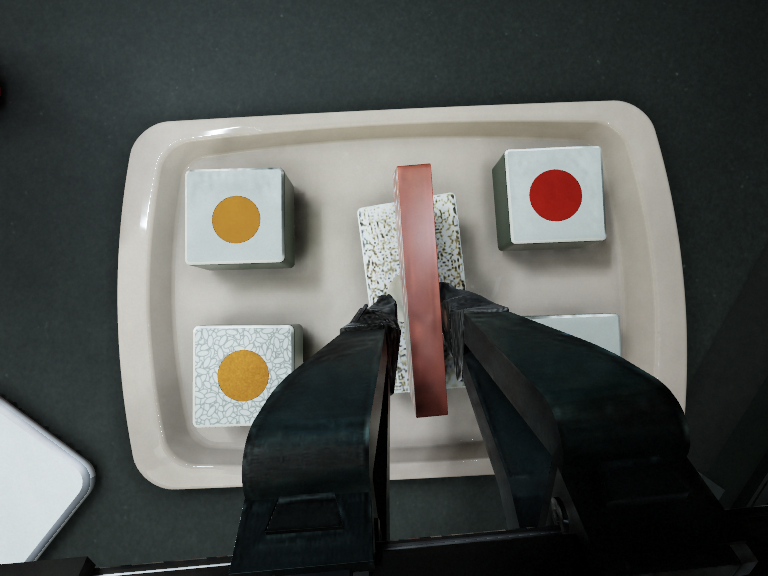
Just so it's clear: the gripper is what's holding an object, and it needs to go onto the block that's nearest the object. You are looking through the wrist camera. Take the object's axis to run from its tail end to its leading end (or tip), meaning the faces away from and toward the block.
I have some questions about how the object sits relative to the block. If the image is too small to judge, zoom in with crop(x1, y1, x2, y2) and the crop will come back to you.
crop(260, 20, 660, 420)
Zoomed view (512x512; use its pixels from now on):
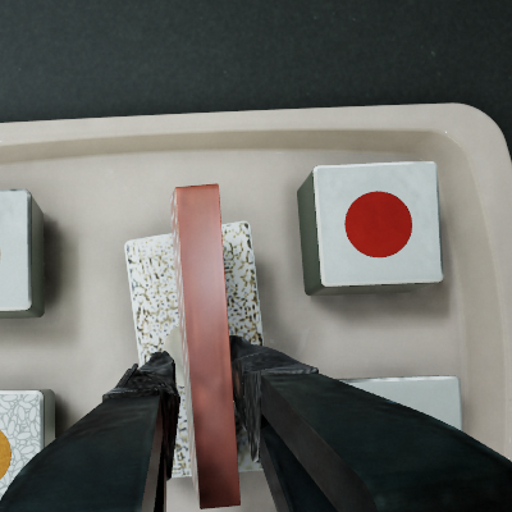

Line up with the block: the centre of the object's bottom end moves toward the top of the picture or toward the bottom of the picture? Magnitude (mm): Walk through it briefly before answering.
Leading end at [198, 340], block at [200, 349]
Gap along the axis ≈ 10.3 mm
Pushed straight on, it lands at [195, 342]
Its miss has a component of 6.7 px toward the top of the picture
Scale that way ≈ 3.47 px/mm
Offset = 6.7 / 3.47 = 1.9 mm
Final answer: Down, 1.9 mm

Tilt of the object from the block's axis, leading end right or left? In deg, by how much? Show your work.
Leading end at [198, 340]
20 mm back along its center line: [206, 350]
If it were straight, that would be at [205, 334]
The difference has a component of 1.5 px right
At about 4.24 px/mm, that's 1.5 / 4.24 = 0.4 mm
Its tail end leans asin(0.4 / 20) = 1° that way, so its leading end points left
Final answer: Left, 1°

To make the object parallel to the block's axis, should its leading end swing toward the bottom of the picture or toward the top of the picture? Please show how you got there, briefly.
Leading end at [198, 340]
20 mm back along its center line: [206, 350]
If it were straight, that would be at [205, 334]
The difference has a component of 16.0 px toward the bottom of the picture
At about 4.24 px/mm, that's 16.0 / 4.24 = 3.8 mm
Its tail end leans asin(3.8 / 20) = 11° that way, so its leading end points toward the top of the picture
Final answer: Down

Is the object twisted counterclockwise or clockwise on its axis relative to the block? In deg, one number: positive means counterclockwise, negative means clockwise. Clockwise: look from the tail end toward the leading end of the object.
-1

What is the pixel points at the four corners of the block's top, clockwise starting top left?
[122, 233], [251, 220], [280, 467], [148, 481]
